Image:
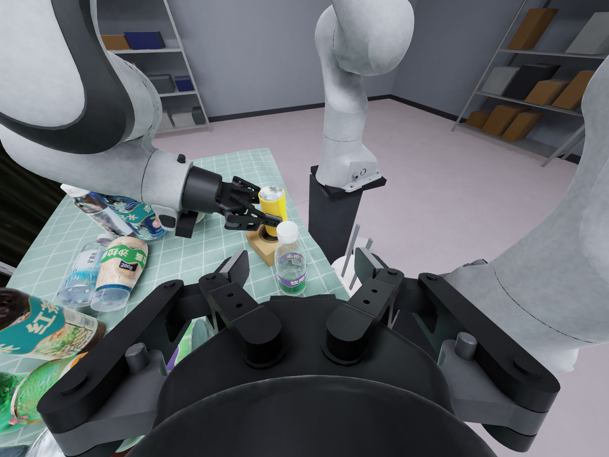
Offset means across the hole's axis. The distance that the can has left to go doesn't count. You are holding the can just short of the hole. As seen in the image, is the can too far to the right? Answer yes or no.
Yes
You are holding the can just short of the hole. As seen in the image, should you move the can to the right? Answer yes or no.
No
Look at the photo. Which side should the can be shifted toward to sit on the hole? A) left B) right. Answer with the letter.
A
